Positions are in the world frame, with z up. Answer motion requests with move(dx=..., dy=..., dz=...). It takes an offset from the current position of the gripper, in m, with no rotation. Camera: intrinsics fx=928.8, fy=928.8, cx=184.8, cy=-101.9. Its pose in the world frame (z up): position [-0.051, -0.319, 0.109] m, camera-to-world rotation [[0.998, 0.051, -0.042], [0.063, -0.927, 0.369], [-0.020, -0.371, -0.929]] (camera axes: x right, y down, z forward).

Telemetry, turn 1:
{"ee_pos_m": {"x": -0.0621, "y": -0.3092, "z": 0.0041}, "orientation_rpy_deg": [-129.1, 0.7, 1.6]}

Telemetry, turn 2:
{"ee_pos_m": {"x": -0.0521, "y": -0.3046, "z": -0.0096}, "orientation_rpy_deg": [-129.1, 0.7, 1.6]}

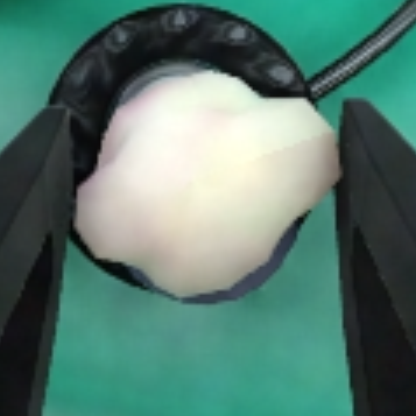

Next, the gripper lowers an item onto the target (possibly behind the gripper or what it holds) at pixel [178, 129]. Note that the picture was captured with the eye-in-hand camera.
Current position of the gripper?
{"x": -0.0521, "y": -0.3046, "z": -0.0096}
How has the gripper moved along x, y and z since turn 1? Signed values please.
{"x": 0.0100, "y": 0.0046, "z": -0.0137}
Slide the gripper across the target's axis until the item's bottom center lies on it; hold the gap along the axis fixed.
move(dx=-0.0036, dy=0.0086, dz=0.0000)
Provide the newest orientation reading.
[-129.1, 0.7, 1.6]
